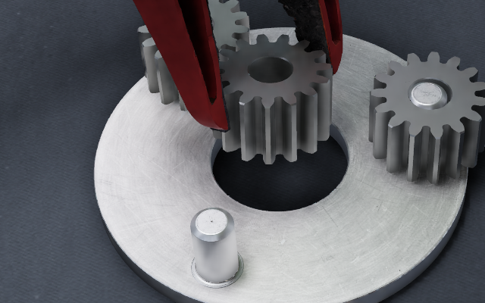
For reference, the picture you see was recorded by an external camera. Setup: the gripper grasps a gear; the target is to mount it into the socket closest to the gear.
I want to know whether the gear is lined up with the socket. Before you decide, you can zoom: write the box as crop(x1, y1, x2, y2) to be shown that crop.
crop(120, 43, 380, 303)
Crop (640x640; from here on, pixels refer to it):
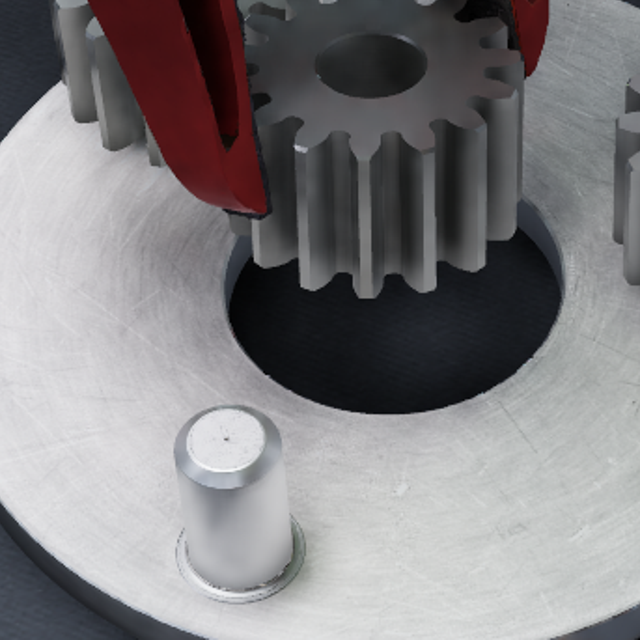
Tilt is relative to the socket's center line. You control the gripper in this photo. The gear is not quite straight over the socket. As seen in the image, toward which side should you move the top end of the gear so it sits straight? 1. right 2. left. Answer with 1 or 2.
2
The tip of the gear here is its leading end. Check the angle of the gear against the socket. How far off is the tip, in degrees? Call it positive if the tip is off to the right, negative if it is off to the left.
-2°
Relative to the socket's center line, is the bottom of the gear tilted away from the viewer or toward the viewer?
toward
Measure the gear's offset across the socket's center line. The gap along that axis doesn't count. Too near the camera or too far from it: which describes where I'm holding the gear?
Too near the camera.
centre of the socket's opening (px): (392, 279)
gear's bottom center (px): (374, 204)
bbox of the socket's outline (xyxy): [223, 154, 562, 412]
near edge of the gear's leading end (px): (380, 300)
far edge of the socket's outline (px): (385, 154)
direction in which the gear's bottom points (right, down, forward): [0.03, 0.76, 0.65]
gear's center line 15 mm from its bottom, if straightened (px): (369, 132)
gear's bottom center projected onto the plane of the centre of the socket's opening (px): (379, 296)
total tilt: 9°
